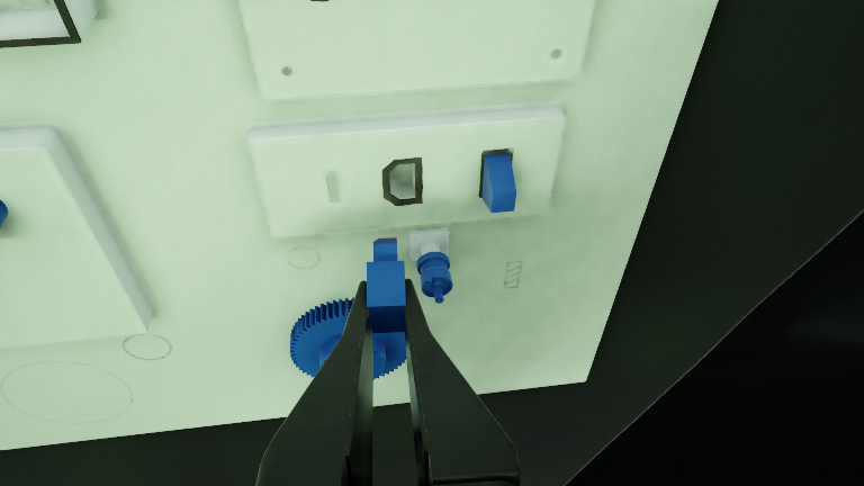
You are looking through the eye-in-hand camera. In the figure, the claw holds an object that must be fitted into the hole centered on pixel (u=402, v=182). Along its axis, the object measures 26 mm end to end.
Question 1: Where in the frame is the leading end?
(385, 250)
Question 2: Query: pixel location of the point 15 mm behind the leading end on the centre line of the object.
(386, 289)
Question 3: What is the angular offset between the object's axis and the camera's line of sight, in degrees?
59
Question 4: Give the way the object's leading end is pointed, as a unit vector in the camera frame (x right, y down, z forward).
[-0.06, -0.85, 0.52]
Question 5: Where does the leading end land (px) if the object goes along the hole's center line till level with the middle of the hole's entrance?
(378, 184)
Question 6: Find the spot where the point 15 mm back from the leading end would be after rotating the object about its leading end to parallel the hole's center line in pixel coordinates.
(389, 283)
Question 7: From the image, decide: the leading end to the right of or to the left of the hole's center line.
Left
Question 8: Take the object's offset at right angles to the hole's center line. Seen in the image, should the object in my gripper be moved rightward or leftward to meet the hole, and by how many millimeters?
Rightward, 9.6 mm
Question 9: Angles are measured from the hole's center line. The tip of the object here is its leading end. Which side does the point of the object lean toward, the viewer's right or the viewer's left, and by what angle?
The viewer's right, 4°
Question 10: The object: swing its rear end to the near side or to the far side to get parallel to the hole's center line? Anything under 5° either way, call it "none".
Near side
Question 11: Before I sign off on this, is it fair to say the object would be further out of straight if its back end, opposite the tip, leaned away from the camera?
Yes
